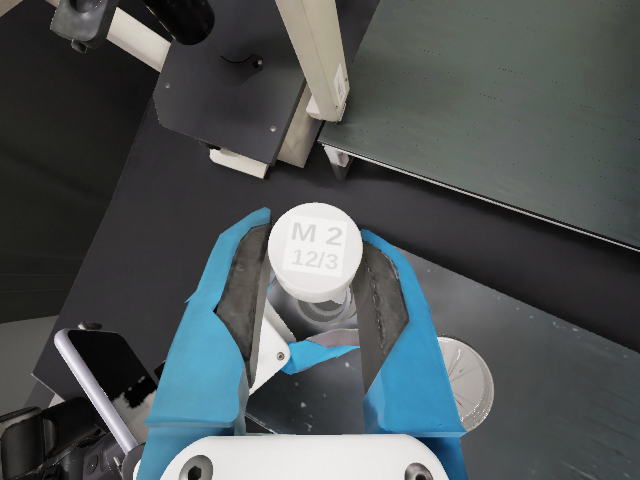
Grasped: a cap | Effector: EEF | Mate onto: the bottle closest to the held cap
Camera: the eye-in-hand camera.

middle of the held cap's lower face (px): (315, 260)
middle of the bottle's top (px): (321, 296)
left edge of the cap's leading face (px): (274, 259)
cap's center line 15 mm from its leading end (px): (315, 252)
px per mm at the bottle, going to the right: 1.6
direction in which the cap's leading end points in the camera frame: [-0.02, 0.31, 0.95]
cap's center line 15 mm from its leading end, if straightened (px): (309, 260)
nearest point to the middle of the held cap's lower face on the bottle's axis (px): (311, 302)
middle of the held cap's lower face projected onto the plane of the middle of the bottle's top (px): (325, 261)
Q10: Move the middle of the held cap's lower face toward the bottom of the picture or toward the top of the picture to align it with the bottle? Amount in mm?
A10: 21 mm down
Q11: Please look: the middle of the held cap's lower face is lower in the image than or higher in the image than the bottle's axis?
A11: higher
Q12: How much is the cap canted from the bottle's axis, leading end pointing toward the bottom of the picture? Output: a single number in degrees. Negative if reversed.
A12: 13
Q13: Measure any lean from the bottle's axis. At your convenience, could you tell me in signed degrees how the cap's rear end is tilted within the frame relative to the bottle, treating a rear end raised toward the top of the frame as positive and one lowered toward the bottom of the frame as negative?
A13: +13°
